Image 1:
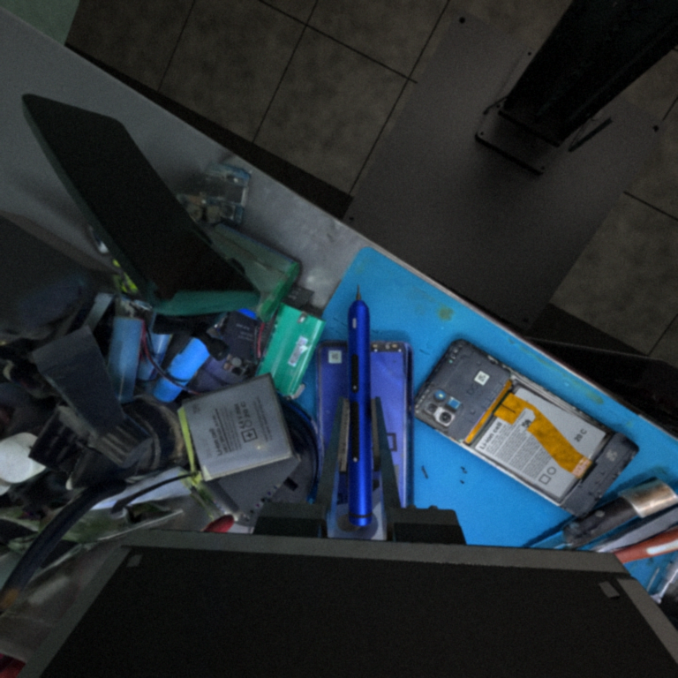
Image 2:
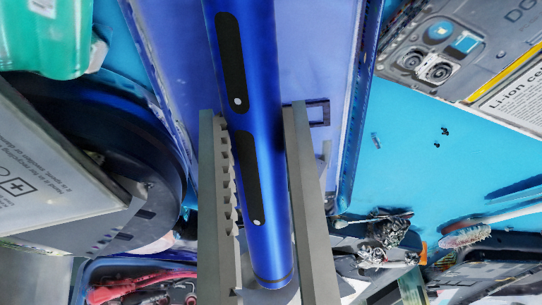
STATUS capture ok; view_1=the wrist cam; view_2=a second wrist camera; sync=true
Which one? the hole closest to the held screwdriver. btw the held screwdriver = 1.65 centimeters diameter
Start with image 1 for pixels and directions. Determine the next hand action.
Swing the held screwdriver's rear end 13 degrees to the near side, pivoting on its leading end. Shift the held screwdriver 0.0076 m left and 0.0043 m to the far side. Then slide it straight in.
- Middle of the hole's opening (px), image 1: (349, 522)
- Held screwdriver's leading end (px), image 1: (360, 521)
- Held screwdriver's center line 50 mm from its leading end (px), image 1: (359, 444)
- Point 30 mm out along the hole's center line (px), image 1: (348, 481)
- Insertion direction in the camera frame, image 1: [0.02, 0.99, 0.10]
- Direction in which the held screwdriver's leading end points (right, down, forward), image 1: [0.00, 0.99, -0.12]
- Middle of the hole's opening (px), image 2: (255, 269)
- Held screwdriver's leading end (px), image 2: (273, 272)
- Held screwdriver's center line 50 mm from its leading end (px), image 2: (262, 187)
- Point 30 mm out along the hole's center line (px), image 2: (247, 239)
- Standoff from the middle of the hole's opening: 0.0042 m
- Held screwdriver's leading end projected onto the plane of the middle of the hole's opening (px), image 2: (274, 276)
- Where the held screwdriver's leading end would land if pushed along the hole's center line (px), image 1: (360, 527)
